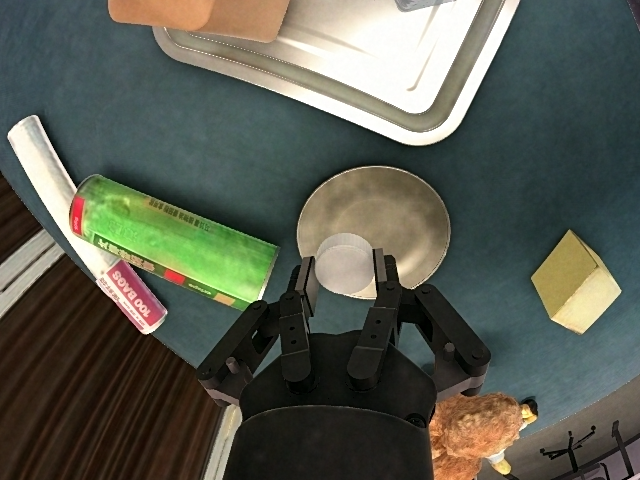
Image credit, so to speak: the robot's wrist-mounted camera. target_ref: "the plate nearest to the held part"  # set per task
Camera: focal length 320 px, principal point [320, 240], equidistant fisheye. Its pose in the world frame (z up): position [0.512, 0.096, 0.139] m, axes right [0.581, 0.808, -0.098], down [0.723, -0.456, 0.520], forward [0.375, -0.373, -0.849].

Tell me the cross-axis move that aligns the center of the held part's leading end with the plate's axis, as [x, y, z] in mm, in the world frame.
[27.2, 9.5, 0.0]
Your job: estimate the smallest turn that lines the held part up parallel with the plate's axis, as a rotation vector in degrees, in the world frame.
[0, 1, 0]
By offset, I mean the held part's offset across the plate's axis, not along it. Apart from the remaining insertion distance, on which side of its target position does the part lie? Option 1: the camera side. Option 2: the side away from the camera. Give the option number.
1
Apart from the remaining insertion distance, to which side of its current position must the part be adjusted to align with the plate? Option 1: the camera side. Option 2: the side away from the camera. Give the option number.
2
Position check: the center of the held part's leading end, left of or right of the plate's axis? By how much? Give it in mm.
Left, 22.0 mm
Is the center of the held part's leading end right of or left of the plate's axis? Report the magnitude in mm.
Left, 22.0 mm
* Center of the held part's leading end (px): [345, 257]
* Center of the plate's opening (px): [374, 241]
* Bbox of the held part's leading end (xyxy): [316, 232, 374, 280]
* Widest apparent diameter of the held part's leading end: 58 px
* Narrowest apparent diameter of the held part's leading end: 48 px
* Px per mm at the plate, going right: 1.2
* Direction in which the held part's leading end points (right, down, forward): [0.11, -0.50, 0.86]
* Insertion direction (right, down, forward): [0.10, -0.52, 0.85]
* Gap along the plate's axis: 51.4 mm
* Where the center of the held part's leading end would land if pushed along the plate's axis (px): [347, 222]
